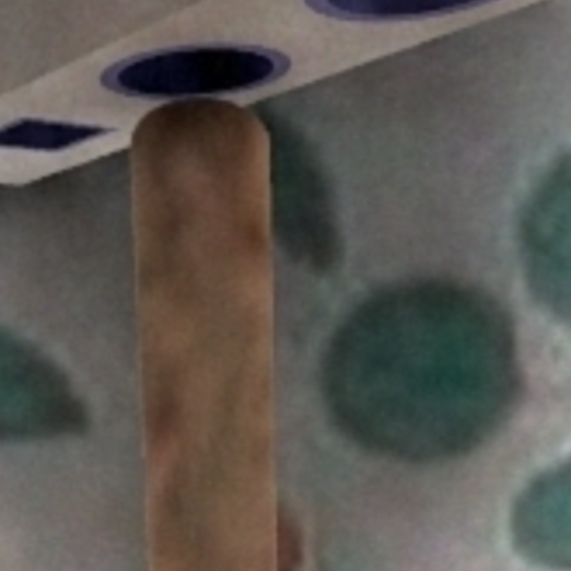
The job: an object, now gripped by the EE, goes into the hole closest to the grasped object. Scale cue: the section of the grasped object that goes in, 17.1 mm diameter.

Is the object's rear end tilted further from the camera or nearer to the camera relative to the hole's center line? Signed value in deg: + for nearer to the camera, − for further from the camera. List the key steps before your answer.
If it were straight, the object would be seen about 78° from end-on
It's seen about 70° from end-on
Its rear end leans 78 - 70 = 8° nearer to the camera, so its leading end points further from the camera
=> 8

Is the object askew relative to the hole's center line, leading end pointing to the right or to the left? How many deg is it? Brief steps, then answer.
Leading end at [198, 107]
30 mm back along its center line: [206, 372]
If it were straight, that would be at [219, 375]
The difference has a component of 12.3 px to the left
At about 7.65 px/mm, that's 12.3 / 7.65 = 1.6 mm
Its rear end leans asin(1.6 / 30) = 3° that way, so its leading end points to the right
=> 3 deg right

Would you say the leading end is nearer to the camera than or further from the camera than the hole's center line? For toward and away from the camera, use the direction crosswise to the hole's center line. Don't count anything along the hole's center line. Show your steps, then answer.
Leading end at [198, 107], hole at [195, 73]
Gap along the axis ≈ 2.1 mm
Pushed straight in, it lands at [197, 86]
Its miss has a component of 13.2 px further from the camera
Scale that way ≈ 2.34 px/mm
Offset = 13.2 / 2.34 = 5.6 mm
=> Further
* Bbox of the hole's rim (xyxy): [117, 49, 273, 95]
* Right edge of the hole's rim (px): [273, 67]
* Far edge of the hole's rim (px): [197, 94]
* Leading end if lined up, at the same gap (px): [197, 95]
